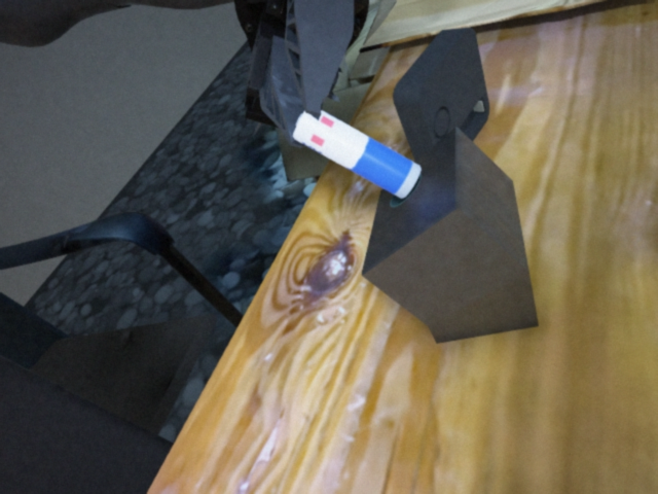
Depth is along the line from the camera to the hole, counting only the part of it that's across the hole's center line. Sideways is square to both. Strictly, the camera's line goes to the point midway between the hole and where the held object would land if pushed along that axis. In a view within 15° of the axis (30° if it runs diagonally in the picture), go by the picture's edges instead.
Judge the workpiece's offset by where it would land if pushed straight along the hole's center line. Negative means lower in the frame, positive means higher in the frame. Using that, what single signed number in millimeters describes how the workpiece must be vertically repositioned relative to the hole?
-3.7 mm
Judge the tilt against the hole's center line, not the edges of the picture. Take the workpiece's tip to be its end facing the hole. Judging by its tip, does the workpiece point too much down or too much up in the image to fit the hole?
up
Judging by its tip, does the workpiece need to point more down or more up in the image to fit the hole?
down
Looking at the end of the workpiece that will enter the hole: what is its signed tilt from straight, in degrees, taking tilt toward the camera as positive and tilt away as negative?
9°
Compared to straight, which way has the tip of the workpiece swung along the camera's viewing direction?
Toward the camera
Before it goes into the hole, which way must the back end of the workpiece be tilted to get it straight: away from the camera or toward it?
The back end must be tilted 9° toward the camera.
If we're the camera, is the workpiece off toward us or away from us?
toward us
